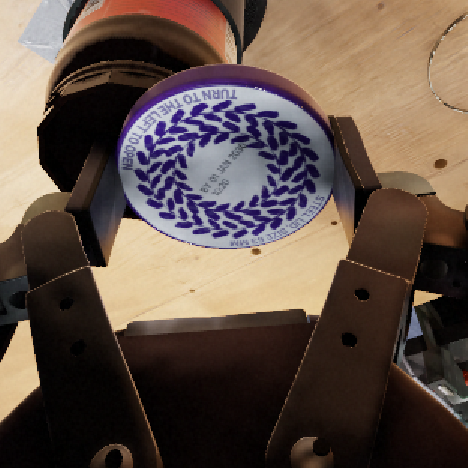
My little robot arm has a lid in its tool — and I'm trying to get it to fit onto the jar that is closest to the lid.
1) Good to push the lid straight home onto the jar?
Not yet. Shift the lid 31 mm left and 12 mm farther from the camera. Then guide it straight on.
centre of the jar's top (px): (128, 159)
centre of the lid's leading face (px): (227, 155)
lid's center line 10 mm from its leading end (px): (226, 177)
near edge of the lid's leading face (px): (247, 63)
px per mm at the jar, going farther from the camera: 2.3
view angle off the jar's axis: 43°
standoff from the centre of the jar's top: 5 mm
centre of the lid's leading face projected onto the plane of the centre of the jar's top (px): (227, 144)
